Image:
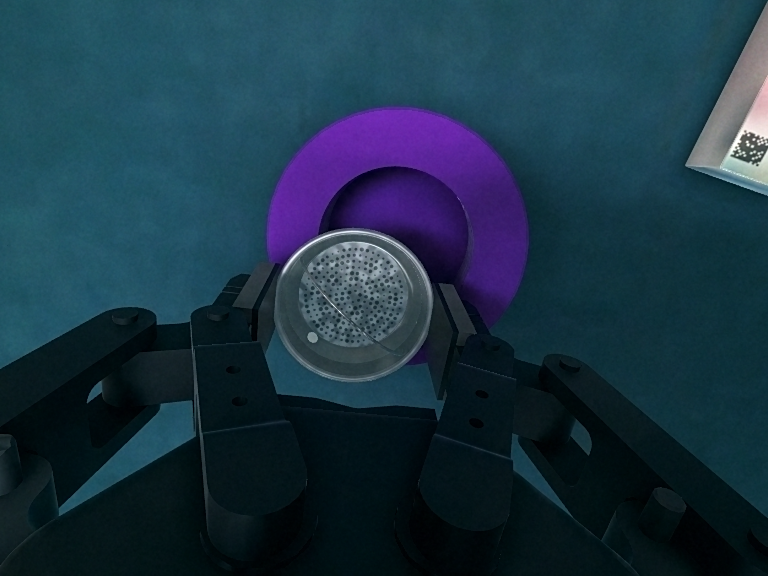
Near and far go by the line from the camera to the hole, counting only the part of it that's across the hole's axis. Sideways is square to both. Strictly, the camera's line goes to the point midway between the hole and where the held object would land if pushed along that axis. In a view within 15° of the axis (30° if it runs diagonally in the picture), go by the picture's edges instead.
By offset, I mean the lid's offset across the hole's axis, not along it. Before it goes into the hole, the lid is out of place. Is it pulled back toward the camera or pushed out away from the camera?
Pushed out
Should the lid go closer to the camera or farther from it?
Closer
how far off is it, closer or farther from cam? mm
farther, 21.0 mm
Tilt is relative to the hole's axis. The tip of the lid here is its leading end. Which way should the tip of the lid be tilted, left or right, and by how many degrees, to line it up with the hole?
Right, 7 degrees
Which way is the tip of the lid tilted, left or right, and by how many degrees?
Left, 7 degrees
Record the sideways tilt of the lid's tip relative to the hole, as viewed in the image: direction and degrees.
Left, 7°
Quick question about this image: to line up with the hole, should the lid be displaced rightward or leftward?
It should be displaced rightward.
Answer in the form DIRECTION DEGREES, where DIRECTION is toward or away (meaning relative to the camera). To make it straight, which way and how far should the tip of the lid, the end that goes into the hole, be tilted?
toward 5
